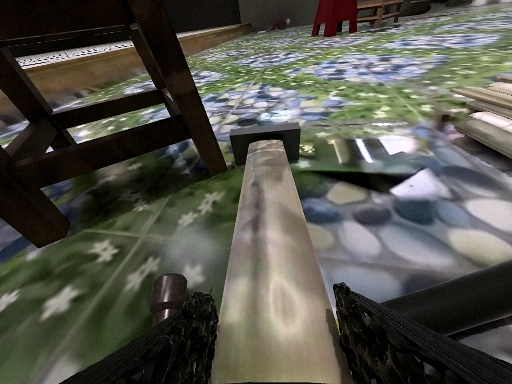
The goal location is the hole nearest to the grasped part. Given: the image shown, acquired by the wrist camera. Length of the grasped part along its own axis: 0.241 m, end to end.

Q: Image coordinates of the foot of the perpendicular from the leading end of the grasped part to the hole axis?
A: (269, 147)
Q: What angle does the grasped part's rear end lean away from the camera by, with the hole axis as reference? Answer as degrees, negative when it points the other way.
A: -11.1
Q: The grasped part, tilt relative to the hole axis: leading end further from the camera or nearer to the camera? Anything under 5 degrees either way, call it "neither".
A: Further
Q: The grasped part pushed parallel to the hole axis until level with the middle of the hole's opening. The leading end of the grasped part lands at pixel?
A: (264, 132)
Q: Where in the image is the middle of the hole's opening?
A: (268, 137)
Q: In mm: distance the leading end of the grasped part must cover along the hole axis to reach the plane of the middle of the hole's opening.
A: Can't tell exactly at this size: probably 6 to 38 mm. A closer look would help.
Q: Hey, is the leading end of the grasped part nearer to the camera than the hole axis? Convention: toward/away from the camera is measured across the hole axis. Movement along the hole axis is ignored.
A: Yes
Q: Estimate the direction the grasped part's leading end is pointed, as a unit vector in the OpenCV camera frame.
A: [0.03, -0.53, 0.85]
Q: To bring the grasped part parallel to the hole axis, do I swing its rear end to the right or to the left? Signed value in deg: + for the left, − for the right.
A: 0.0
